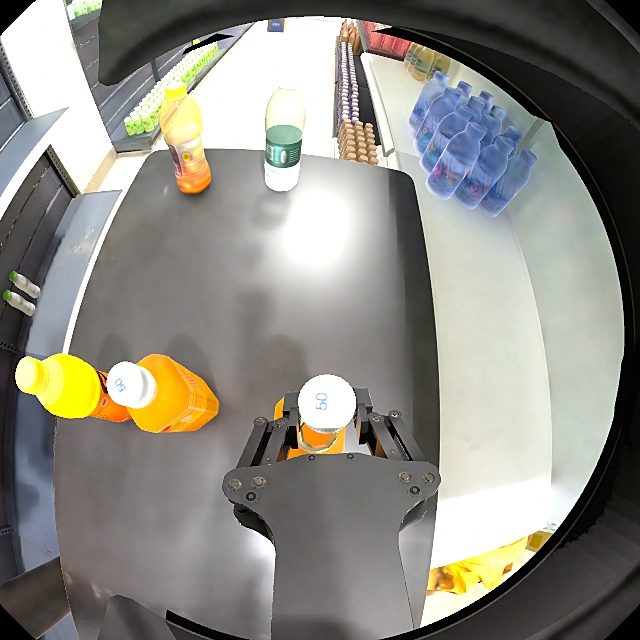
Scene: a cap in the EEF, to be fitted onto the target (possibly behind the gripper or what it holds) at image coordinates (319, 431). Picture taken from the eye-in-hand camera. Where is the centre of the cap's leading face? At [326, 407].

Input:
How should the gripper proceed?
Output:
Tilt the cap's rear end 9° right and 6° down in the image, pivoting on its leading end. Move the cap 15.2 mm down in the image. Then push it straight on.
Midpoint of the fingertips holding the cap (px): [326, 398]
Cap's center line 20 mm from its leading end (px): [327, 402]
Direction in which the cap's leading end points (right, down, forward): [0.01, 0.44, 0.90]
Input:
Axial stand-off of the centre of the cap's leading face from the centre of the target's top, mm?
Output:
Can't tell exactly when looking along the axis: roughly 12 to 33 mm. A side view would settle it.
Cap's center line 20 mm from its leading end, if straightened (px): [332, 405]
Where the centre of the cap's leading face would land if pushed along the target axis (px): [321, 409]
